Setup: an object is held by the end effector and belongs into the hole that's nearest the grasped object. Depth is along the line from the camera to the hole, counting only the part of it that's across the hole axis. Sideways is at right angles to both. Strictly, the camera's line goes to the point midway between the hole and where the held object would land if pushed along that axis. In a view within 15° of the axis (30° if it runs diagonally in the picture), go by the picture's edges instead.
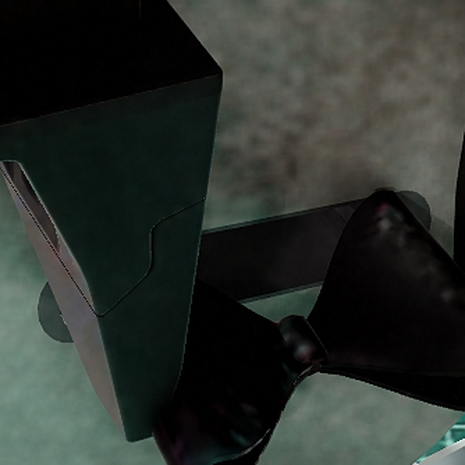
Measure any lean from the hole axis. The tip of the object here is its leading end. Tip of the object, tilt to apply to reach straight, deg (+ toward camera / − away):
-10°
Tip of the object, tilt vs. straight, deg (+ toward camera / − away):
10°
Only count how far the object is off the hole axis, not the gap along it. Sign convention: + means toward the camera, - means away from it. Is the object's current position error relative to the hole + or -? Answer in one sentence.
The error is +.
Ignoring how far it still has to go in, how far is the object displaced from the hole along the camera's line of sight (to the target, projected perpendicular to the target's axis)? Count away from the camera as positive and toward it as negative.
-3.2 mm
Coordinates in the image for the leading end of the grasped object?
(245, 242)
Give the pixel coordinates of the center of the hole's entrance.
(240, 262)
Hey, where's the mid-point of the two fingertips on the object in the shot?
(304, 372)
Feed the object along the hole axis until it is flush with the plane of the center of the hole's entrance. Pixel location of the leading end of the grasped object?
(240, 236)
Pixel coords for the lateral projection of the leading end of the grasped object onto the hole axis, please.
(245, 267)
